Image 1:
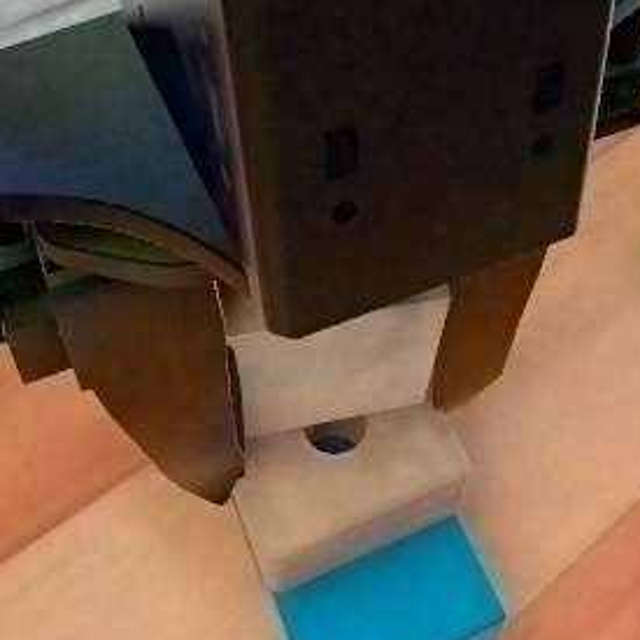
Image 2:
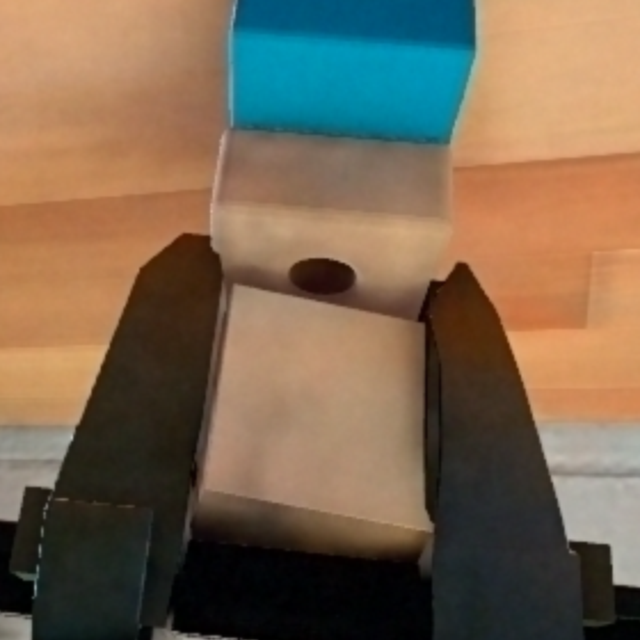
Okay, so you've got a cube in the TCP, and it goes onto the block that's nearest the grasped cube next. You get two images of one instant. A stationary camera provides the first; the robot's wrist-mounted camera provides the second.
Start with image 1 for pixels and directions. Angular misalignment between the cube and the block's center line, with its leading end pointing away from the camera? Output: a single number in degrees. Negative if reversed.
4
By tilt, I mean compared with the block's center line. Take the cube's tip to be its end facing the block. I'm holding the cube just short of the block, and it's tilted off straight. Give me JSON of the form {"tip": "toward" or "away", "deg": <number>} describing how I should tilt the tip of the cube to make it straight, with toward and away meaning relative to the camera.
{"tip": "toward", "deg": 4}
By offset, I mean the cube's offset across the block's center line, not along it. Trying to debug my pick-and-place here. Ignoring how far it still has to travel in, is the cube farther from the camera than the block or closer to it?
Farther
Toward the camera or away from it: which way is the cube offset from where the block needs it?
Away
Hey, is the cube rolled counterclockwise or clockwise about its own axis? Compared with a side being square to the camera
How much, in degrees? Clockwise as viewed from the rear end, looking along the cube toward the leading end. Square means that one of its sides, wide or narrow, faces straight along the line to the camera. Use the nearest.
counterclockwise, 13°
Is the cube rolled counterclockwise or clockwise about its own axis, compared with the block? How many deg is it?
clockwise, 11°
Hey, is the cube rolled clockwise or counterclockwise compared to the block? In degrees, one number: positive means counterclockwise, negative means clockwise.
-11
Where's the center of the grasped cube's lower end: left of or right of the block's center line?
left
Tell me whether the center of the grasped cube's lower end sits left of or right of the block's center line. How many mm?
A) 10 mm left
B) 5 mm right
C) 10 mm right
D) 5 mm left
D
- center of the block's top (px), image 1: x=332, y=418
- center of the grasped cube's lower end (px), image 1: x=298, y=329
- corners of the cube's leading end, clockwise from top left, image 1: x=183, y=262, x=374, y=231, x=424, y=402, x=209, y=446
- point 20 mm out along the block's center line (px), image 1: x=334, y=342
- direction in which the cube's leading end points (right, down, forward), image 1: [-0.07, 0.65, 0.75]
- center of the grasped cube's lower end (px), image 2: x=316, y=361
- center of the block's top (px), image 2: x=322, y=282
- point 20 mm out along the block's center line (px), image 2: x=312, y=417
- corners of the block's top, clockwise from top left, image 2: x=207, y=206, x=457, y=227, x=418, y=345, x=214, y=326
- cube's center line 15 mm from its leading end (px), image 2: x=308, y=456
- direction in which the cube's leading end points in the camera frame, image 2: [0.12, -0.80, 0.58]
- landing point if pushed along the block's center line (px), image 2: x=318, y=326
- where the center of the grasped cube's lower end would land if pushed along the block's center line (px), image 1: x=299, y=351
